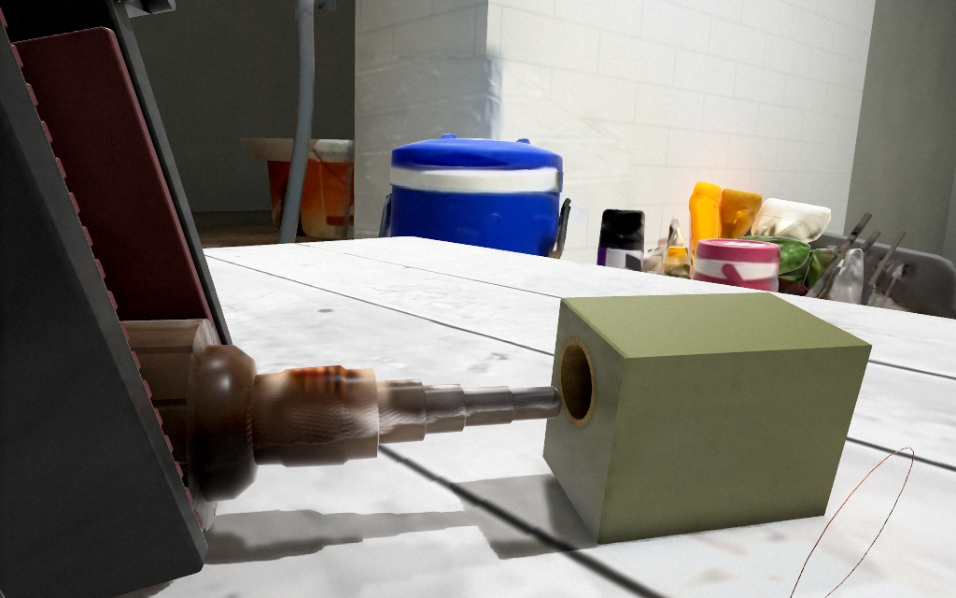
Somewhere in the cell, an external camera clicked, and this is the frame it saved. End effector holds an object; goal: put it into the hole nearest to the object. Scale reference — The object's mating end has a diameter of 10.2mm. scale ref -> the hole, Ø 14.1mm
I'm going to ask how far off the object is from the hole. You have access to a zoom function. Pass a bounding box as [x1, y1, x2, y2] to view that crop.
[390, 250, 680, 540]
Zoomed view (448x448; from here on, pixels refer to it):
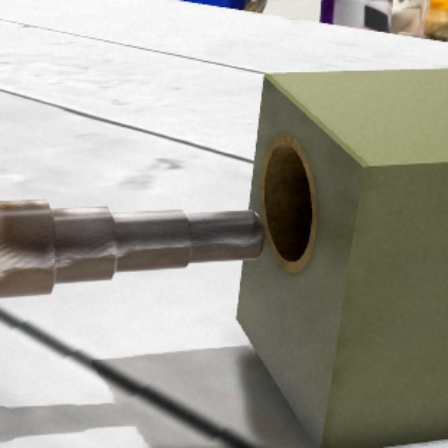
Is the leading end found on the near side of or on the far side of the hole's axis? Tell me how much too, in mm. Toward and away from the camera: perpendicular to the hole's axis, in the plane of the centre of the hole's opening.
near side, 1.6 mm
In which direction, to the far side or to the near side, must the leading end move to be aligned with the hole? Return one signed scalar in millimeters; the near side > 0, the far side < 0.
-1.6
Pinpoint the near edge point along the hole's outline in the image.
(311, 200)
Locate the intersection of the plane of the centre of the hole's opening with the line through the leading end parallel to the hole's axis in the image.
(294, 231)
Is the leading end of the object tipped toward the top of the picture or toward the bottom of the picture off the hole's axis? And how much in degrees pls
down, 1°
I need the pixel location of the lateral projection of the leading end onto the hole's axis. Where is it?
(251, 204)
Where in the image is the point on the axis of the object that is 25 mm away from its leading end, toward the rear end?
(44, 246)
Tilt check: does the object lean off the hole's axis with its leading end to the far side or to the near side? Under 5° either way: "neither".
neither
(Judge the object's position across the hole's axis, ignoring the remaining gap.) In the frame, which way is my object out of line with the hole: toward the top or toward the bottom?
bottom
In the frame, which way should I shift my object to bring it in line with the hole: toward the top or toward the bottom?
top
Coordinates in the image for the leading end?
(258, 234)
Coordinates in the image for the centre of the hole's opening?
(286, 202)
